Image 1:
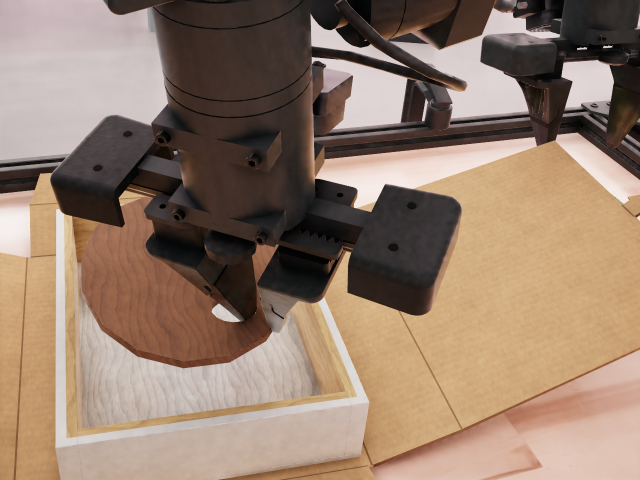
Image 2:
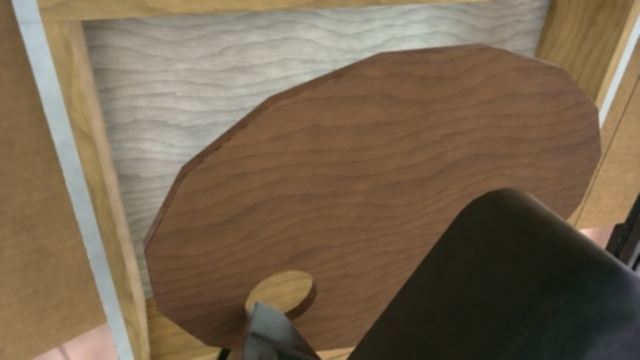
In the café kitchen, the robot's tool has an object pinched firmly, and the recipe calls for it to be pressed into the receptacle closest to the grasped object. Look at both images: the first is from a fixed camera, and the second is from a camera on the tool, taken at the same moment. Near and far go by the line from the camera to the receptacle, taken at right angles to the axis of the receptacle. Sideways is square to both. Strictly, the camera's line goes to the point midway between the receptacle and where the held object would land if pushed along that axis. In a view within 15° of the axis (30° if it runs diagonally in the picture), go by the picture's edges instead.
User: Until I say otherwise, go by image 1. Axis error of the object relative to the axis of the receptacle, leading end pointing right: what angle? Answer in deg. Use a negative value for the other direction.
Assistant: 0
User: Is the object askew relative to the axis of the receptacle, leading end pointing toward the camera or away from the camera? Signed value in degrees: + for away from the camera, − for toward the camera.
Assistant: -1
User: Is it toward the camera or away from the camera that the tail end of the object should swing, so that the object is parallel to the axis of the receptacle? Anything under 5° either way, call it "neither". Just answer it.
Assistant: neither
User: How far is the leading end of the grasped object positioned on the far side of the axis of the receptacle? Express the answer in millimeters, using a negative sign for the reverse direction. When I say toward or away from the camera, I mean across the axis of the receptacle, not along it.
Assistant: -5.1
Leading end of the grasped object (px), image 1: (185, 270)
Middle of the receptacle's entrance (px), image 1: (192, 292)
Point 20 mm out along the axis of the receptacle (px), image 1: (191, 265)
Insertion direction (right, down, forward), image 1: [-0.08, 0.82, 0.56]
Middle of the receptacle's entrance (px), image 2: (385, 188)
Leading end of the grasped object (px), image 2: (403, 214)
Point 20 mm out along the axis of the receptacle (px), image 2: (412, 220)
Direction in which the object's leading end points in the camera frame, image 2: [-0.38, -0.52, 0.77]
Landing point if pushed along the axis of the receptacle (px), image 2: (375, 182)
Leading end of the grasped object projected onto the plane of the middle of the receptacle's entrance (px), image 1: (186, 298)
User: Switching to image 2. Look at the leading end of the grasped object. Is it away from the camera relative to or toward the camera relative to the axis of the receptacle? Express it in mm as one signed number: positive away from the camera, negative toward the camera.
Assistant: -6.1
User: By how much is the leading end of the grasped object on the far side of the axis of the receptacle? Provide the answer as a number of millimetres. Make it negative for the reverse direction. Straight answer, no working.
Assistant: -6.1
